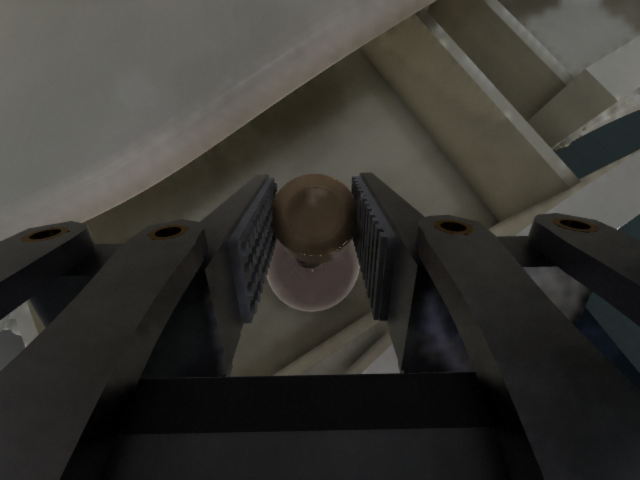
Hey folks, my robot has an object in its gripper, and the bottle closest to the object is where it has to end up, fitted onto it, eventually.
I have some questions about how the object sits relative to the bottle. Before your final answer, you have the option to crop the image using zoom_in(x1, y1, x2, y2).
zoom_in(220, 170, 390, 340)
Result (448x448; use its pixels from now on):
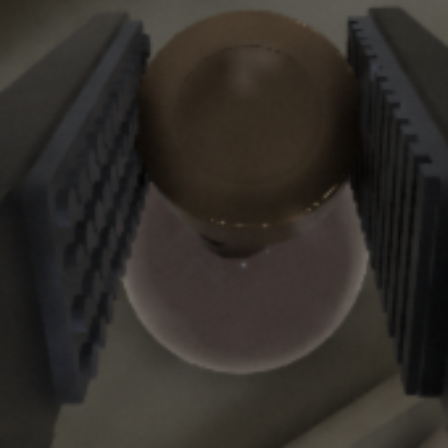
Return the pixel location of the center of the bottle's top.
(229, 194)
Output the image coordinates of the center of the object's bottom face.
(251, 147)
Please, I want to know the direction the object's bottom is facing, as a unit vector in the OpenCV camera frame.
[0.00, 0.24, 0.97]
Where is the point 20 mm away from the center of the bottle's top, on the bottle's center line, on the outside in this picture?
(222, 173)
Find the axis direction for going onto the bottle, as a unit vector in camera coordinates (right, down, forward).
[0.02, 0.23, 0.97]
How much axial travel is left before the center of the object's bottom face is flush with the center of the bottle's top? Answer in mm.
Can't tell exactly when looking along the axis: about 57 to 74 mm. A side view would help.
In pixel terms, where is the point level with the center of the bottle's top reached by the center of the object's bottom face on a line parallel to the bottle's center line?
(261, 220)
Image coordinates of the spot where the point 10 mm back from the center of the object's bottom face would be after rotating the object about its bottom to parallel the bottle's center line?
(248, 126)
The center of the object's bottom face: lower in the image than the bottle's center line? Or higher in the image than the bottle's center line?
Lower
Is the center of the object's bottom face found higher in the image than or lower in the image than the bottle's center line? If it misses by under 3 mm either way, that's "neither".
Lower
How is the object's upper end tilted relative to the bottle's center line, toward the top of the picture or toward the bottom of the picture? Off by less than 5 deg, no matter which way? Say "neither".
neither
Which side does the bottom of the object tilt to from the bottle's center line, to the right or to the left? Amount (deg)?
1 deg left
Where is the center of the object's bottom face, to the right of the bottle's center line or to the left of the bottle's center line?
Right
